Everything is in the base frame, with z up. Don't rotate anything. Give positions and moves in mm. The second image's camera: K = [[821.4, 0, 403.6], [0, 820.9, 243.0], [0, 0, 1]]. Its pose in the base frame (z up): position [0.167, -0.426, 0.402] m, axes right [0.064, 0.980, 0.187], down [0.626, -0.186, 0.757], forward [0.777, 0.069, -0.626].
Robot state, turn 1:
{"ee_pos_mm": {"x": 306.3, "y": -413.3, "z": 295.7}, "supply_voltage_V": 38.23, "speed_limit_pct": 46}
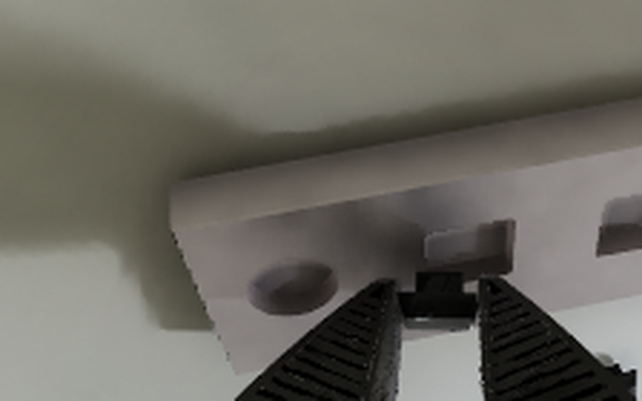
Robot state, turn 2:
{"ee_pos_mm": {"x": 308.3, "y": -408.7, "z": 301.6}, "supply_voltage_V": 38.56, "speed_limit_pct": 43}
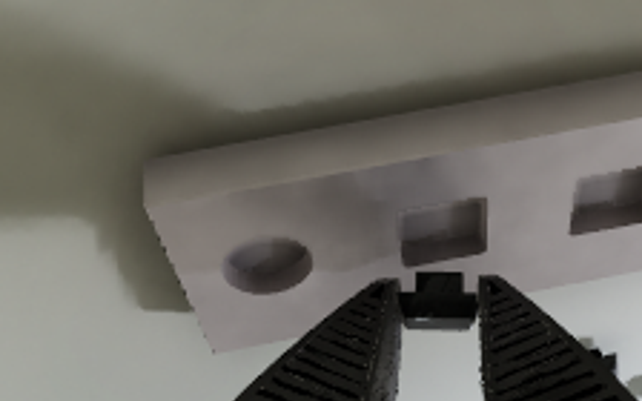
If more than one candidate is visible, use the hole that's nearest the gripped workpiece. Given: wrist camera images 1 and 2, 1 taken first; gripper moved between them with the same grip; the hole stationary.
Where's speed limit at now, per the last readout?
43%
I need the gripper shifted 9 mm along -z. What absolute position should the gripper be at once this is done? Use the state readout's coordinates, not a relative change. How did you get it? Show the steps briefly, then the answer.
Now at {"x": 308.3, "y": -408.7, "z": 301.6}
Move by {"x": 0.0, "y": 0.0, "z": -9.0}
x: 308.3 + 0.0 = 308.3
y: -408.7 + 0.0 = -408.7
z: 301.6 - 9.0 = 292.6
Final answer: {"x": 308.3, "y": -408.7, "z": 292.6}
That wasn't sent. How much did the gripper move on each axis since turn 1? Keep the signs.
{"x": 2.0, "y": 4.6, "z": 5.9}
